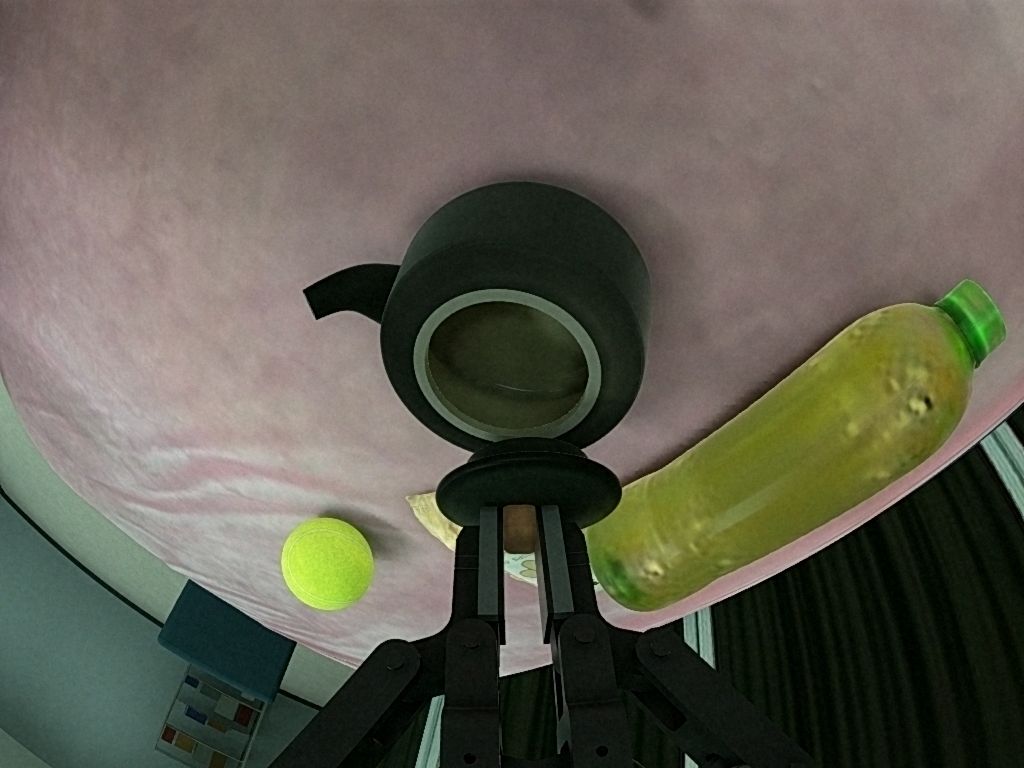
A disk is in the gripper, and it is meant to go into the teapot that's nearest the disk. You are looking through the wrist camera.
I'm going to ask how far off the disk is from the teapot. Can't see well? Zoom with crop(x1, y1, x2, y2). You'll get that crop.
crop(260, 160, 710, 610)
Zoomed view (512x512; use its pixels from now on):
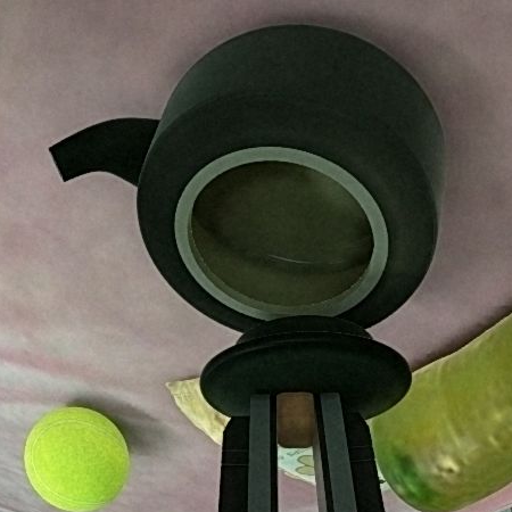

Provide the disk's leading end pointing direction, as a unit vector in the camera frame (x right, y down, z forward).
[-0.01, -0.77, 0.64]

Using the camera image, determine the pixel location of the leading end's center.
[304, 353]

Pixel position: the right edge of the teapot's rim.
[372, 264]

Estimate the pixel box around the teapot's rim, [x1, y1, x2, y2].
[187, 161, 374, 314]

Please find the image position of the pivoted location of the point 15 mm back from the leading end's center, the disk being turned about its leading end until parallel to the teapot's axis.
[298, 392]

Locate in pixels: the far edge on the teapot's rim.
[267, 312]

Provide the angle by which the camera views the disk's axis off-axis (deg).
61

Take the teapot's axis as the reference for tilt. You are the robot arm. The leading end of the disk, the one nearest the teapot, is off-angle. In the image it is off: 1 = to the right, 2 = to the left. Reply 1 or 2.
2

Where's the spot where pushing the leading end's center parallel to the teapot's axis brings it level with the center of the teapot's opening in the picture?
[307, 335]

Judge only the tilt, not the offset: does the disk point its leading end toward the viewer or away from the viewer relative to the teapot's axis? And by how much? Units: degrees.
11° toward

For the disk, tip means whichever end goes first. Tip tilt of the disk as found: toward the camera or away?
As found, the tip is tilted 11° toward the camera.

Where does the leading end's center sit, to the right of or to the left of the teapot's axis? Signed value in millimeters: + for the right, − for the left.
13.2

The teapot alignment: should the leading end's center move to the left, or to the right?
left

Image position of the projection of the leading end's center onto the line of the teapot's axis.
[274, 262]

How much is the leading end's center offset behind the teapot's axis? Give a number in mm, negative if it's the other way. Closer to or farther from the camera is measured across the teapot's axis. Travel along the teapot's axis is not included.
31.5

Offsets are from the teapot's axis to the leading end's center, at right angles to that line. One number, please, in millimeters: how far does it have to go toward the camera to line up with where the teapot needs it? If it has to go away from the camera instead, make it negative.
+31.5 mm

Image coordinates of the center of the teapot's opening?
[278, 245]

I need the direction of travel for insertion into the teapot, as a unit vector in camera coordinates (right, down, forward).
[0.15, -0.60, 0.78]

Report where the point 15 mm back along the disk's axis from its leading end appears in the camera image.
[306, 399]
